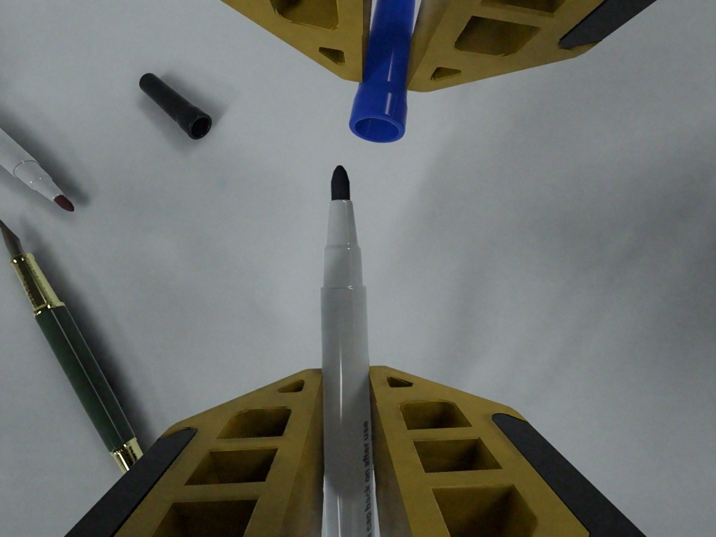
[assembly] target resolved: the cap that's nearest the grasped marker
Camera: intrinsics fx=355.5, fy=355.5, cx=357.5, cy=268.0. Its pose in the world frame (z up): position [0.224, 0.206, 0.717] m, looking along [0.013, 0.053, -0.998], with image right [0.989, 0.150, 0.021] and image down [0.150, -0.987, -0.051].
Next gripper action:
Tilt the grasped marker's tail end 10.6 deg left and 7.1 deg towards the camera, pivoting on its leading end. Move the grasped marker 7.5 mm right. Then guide it straight in.

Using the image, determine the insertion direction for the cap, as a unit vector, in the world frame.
[0.00, 1.00, -0.04]

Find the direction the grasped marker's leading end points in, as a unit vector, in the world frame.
[-0.18, 0.98, 0.09]

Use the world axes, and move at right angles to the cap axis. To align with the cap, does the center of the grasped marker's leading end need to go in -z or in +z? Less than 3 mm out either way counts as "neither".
neither

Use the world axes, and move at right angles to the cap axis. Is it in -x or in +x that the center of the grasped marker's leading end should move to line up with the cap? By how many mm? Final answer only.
+x, 7.5 mm
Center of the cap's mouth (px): (376, 130)
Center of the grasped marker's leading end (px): (339, 165)
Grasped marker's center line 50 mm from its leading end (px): (345, 371)
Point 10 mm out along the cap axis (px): (370, 169)
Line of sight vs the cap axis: 63.1 deg
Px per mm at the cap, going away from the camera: 2.0
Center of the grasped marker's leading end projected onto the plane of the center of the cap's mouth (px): (346, 124)
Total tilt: 12.7 deg
